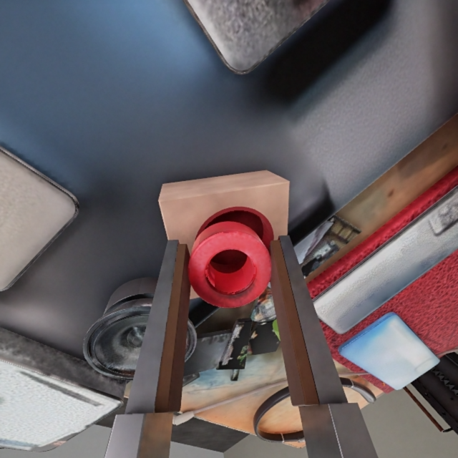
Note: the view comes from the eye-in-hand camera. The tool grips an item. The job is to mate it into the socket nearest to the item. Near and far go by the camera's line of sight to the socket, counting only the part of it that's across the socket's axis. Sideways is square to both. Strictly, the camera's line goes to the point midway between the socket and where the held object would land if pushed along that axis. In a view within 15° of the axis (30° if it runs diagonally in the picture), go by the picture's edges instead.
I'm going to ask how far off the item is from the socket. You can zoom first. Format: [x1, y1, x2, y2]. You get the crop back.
[110, 160, 300, 350]
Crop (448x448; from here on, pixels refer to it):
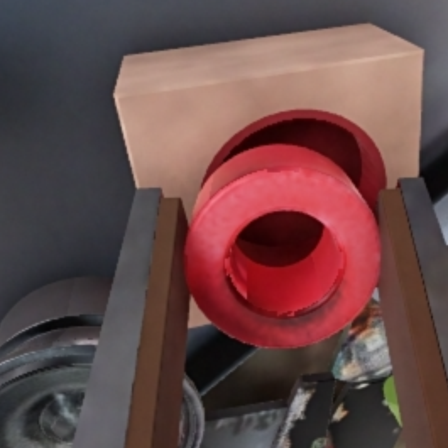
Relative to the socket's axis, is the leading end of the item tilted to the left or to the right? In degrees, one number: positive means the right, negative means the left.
+4
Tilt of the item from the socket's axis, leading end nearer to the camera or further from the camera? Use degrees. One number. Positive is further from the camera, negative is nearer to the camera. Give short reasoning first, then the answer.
If it were straight, the item would be seen about 35° from end-on
It's seen about 23° from end-on
Its tail end leans 35 - 23 = 12° nearer to the camera, so its leading end points further from the camera
Final answer: +12
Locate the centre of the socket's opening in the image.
[296, 200]
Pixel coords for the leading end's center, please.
[278, 225]
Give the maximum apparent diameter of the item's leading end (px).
169 px
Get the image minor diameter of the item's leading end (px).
156 px
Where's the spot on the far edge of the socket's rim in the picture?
[322, 263]
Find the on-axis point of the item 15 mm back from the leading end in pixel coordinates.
[284, 263]
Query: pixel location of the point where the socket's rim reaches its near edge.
[265, 126]
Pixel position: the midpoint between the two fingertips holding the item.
[281, 217]
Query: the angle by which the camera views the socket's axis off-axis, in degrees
33 degrees
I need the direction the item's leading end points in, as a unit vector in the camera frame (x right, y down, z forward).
[-0.07, -0.27, 0.96]
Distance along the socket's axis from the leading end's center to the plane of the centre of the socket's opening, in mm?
7.0 mm
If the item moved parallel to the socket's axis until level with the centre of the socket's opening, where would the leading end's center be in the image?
[270, 206]
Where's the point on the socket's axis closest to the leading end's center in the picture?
[305, 219]
